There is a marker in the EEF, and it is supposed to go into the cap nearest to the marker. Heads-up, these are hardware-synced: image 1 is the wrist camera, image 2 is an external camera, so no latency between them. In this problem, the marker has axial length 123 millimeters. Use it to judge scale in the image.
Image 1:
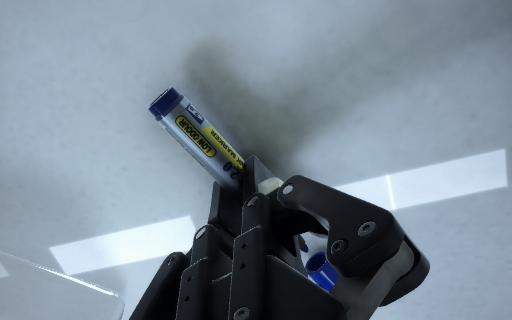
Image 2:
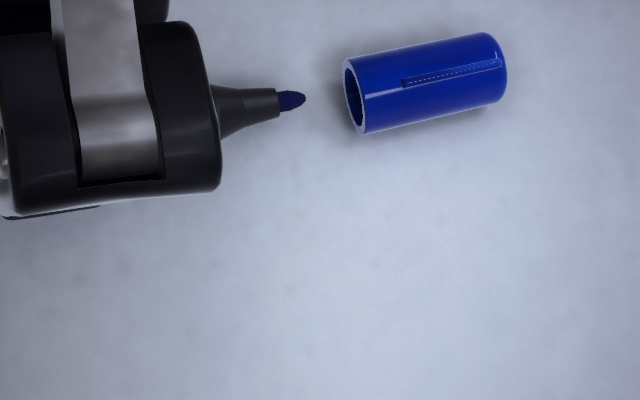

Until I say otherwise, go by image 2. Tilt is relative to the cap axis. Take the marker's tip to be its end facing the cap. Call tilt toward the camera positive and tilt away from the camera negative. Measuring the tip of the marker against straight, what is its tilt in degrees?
-4°
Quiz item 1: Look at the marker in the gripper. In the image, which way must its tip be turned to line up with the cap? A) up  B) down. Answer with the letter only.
A
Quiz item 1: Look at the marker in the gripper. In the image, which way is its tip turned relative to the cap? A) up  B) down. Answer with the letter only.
B
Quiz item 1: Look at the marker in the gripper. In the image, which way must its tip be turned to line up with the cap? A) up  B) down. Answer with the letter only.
A
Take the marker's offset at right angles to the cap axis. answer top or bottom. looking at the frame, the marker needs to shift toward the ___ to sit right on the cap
bottom
